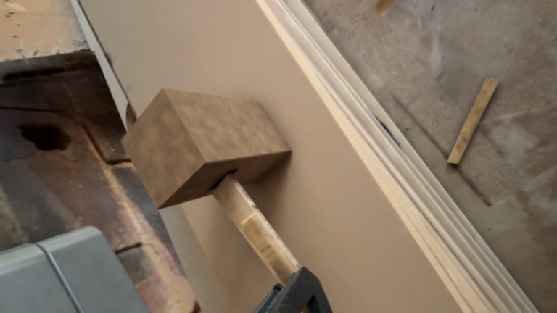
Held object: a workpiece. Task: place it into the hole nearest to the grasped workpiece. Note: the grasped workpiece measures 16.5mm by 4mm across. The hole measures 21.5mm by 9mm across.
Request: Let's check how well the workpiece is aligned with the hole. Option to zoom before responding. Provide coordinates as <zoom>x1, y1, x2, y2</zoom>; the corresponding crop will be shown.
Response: <zoom>130, 100, 310, 280</zoom>
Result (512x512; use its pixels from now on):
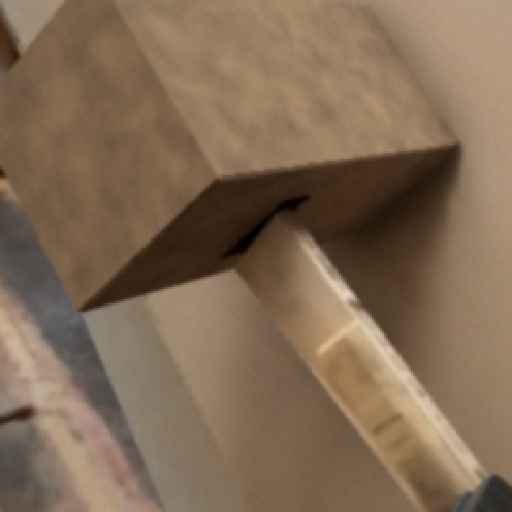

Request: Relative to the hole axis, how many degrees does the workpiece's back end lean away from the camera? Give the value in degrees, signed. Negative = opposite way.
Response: 2

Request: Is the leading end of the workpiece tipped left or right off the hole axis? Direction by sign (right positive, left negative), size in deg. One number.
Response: -7

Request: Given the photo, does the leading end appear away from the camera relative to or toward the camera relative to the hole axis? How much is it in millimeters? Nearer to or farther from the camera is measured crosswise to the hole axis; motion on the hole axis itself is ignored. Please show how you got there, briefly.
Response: Leading end at (258, 233), hole at (264, 227)
Gap along the axis ≈ 2.0 mm
Pushed straight in, it lands at (253, 224)
Its miss has a component of 8.0 px toward the camera
Scale that way ≈ 1.3 px/mm
Offset = 8.0 / 1.3 = 6.2 mm
Answer: toward, 6.2 mm
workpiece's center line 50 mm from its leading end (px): (424, 447)
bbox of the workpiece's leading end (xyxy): [229, 205, 289, 260]
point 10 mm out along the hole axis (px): (290, 270)
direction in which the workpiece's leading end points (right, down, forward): [-0.63, -0.76, 0.15]
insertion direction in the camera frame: [-0.54, -0.81, 0.22]
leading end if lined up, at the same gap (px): (269, 235)
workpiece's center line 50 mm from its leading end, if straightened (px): (398, 468)
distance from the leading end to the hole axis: 6.3 mm
